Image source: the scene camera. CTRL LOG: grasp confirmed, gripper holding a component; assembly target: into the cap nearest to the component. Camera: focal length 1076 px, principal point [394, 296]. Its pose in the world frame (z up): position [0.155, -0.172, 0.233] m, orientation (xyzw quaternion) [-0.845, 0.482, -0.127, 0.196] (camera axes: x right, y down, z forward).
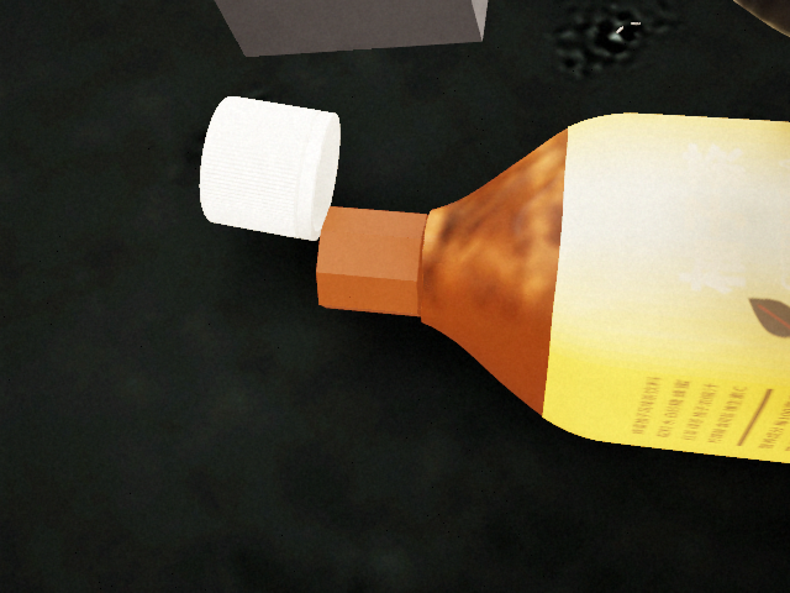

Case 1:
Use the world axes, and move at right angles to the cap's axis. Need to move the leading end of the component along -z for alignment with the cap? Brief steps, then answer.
Move toward the bottom of the picture ≈ -17.6 mm, along [-0.81, -0.29, -0.50]
Move to the far side ≈ 4.2 mm, along [0.48, 0.15, -0.86]
z: -17.6 × -0.5 + 4.2 × -0.86 = 5.2 mm
So: no
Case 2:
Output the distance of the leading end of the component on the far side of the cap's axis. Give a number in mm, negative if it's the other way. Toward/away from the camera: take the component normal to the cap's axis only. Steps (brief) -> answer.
Leading end at [328, 257], cap at [325, 177]
Gap along the axis ≈ 4.2 mm
Pushed straight in, it lands at [309, 254]
Its miss has a component of 3.1 px to the near side
Scale that way ≈ 0.72 px/mm
Offset = 3.1 / 0.72 = 4.3 mm
So: -4.3
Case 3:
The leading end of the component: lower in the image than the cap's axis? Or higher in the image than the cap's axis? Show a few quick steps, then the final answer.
Leading end at [328, 257], cap at [325, 177]
Gap along the axis ≈ 4.2 mm
Pushed straight in, it lands at [309, 254]
Its miss has a component of 78.3 px toward the bottom of the picture
Scale that way ≈ 4.45 px/mm
Offset = 78.3 / 4.45 = 17.6 mm
So: lower
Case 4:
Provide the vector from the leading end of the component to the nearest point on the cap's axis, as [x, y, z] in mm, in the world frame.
[16.4, 5.7, 5.2]
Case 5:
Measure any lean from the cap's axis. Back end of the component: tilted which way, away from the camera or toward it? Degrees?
Toward the camera, 3°
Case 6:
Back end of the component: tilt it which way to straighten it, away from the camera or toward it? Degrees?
Away from the camera, 3°
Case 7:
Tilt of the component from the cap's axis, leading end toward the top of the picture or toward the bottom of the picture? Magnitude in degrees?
down, 5 degrees
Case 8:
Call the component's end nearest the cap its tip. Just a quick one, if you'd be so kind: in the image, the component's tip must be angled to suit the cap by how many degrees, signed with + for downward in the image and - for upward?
-5°
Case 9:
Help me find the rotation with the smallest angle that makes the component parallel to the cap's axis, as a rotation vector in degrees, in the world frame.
[5, 2, -3]
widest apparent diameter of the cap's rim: 110 px
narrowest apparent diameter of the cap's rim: 18 px
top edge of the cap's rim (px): [335, 123]
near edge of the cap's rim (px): [317, 174]
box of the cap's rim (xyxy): [312, 123, 338, 231]
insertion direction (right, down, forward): [-0.98, -0.18, 0.08]
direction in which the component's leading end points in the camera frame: [-0.99, -0.09, 0.14]
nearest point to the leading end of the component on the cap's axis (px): [344, 181]
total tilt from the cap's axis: 6 degrees
